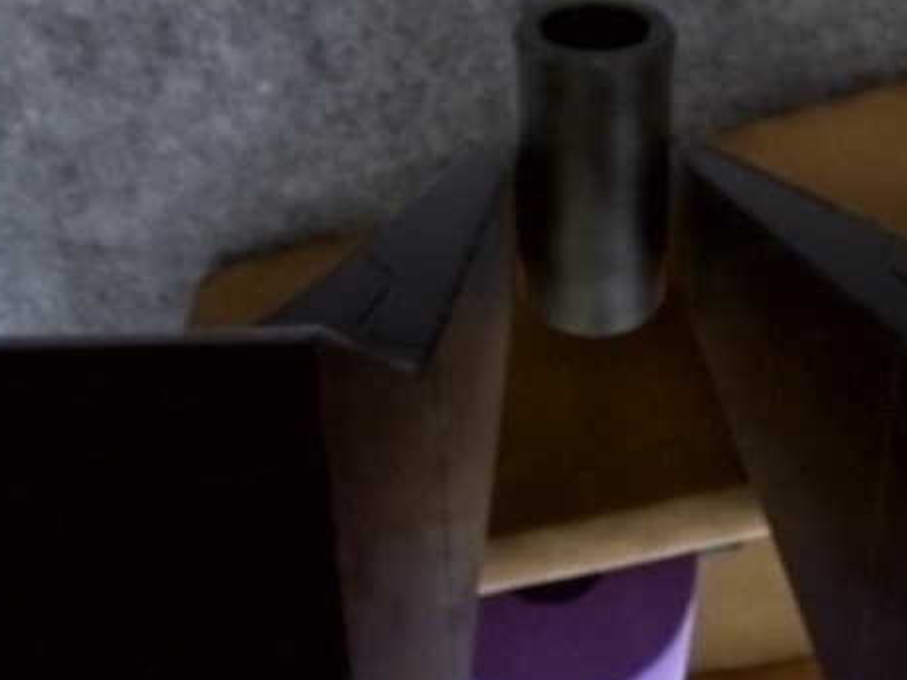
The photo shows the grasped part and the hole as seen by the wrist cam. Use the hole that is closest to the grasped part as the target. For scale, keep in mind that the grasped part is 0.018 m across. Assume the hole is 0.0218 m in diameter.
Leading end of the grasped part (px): (590, 286)
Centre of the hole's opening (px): (544, 530)
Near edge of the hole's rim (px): (541, 603)
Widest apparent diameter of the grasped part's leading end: 145 px
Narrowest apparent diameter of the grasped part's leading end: 98 px
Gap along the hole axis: 56.3 mm
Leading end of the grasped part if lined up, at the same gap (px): (545, 272)
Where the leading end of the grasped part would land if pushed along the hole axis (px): (579, 546)
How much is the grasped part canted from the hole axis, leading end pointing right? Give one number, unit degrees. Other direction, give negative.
1
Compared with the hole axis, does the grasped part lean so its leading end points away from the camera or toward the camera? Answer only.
Toward
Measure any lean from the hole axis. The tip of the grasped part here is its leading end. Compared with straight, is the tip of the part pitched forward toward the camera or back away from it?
The tip is pitched forward toward the camera.
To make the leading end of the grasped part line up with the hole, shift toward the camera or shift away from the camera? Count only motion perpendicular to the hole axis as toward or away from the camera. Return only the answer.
Away
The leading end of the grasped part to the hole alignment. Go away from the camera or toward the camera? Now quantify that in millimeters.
Away, 2.0 mm
